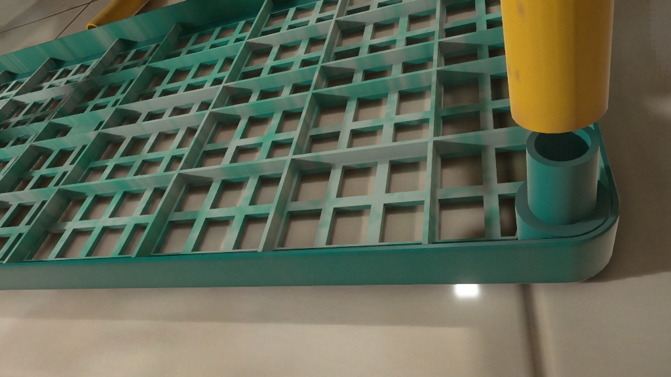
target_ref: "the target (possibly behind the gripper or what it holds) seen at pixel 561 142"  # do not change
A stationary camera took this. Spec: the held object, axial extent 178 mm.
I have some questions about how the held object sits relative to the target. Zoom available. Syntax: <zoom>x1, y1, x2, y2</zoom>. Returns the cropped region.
<zoom>411, 0, 671, 260</zoom>
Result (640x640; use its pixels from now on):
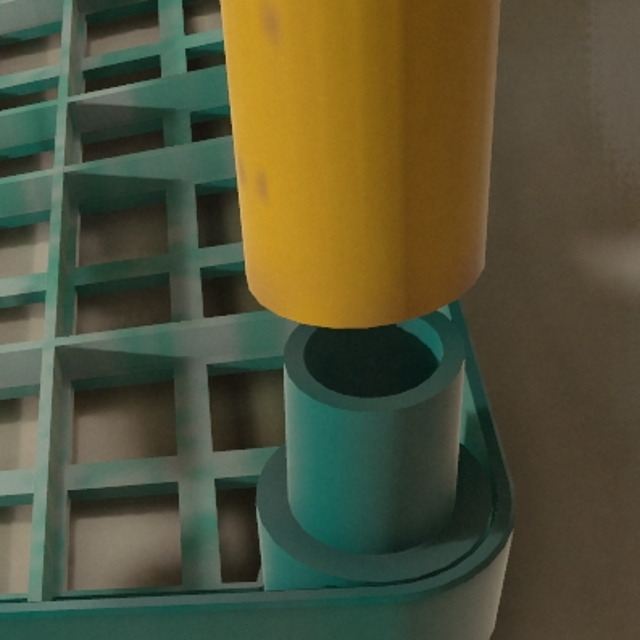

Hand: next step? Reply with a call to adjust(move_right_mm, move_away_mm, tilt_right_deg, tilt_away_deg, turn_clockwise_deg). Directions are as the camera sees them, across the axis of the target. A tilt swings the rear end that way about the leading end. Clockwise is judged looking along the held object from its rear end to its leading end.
adjust(1.0, -2.1, 1, -7, 0)
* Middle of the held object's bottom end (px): (360,263)
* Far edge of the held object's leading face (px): (362,205)
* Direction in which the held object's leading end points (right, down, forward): [0.31, 0.73, 0.61]
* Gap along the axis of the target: 9.4 mm
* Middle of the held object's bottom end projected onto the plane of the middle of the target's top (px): (360,336)
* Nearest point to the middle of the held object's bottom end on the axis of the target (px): (372,277)
